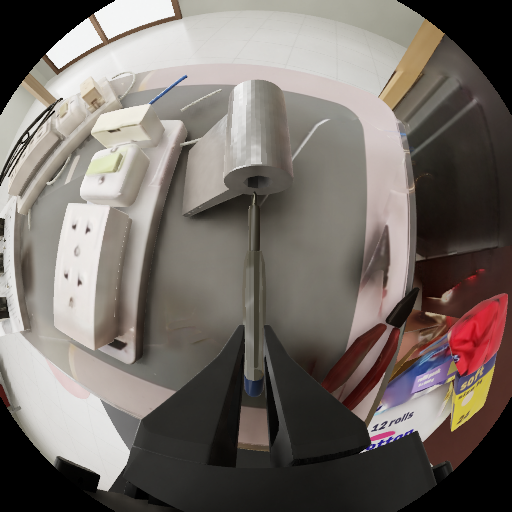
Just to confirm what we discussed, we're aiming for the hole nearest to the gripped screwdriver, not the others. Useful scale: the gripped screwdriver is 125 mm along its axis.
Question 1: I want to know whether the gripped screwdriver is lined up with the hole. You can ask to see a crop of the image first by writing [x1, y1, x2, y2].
[210, 150, 320, 260]
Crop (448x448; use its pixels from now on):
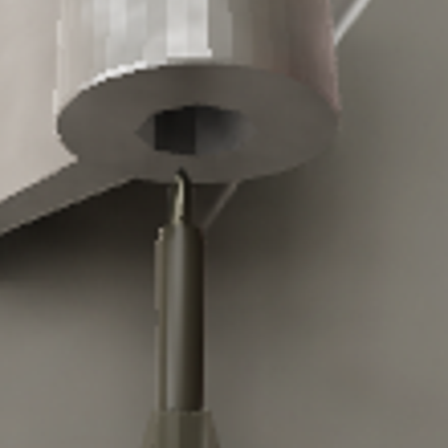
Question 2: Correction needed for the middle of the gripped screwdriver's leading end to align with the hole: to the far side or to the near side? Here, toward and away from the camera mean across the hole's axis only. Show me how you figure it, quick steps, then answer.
Leading end at (181, 162), hole at (197, 132)
Gap along the axis ≈ 0.3 mm
Pushed straight in, it lands at (181, 159)
Its miss has a component of 27.6 px to the far side
Scale that way ≈ 3.51 px/mm
Offset = 27.6 / 3.51 = 7.9 mm
Final answer: Near side
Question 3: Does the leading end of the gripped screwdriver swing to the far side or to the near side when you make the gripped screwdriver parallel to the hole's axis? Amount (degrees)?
Far side, 13 degrees
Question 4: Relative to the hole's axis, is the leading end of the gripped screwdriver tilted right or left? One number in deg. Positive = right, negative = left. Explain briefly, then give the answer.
Leading end at (181, 162)
30 mm back along its center line: (180, 409)
If it were straight, that would be at (183, 409)
The difference has a component of 3.8 px left
At about 8.54 px/mm, that's 3.8 / 8.54 = 0.4 mm
Its back end leans asin(0.4 / 30) = 1° that way, so its leading end points right
Final answer: +1
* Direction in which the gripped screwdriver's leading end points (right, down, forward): [0.00, -0.99, -0.15]
